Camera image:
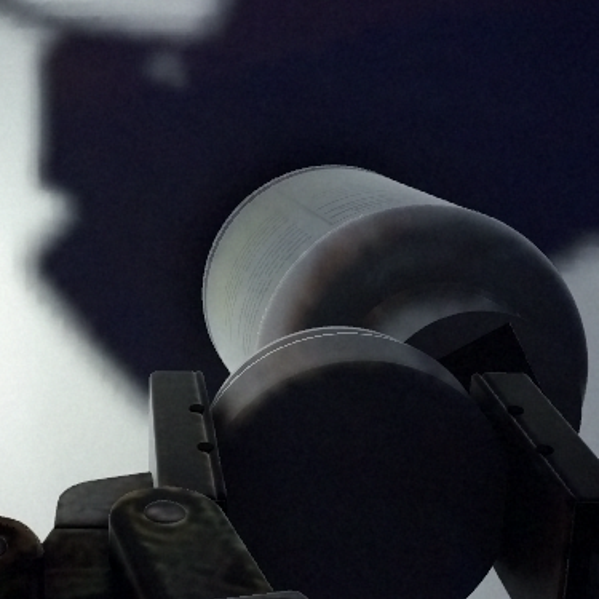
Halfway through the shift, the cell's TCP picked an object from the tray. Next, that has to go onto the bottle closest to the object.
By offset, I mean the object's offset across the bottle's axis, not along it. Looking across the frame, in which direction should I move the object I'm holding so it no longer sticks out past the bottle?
To the right.
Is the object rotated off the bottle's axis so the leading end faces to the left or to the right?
Right
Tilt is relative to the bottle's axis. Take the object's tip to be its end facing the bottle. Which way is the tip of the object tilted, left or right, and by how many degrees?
Right, 3 degrees
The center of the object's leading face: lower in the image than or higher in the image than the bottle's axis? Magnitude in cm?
0.1 cm lower
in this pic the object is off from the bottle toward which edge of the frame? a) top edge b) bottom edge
b
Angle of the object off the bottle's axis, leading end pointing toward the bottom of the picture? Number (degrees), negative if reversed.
-6
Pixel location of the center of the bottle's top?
(475, 416)
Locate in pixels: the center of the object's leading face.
(331, 450)
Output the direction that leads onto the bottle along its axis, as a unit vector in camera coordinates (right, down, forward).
[-0.04, -0.15, 0.99]
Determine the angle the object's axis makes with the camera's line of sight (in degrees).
27
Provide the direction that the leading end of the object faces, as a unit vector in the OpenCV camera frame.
[0.02, -0.25, 0.97]
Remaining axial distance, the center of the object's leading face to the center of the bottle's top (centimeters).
1.0 cm
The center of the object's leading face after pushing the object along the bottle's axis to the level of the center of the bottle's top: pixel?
(315, 427)
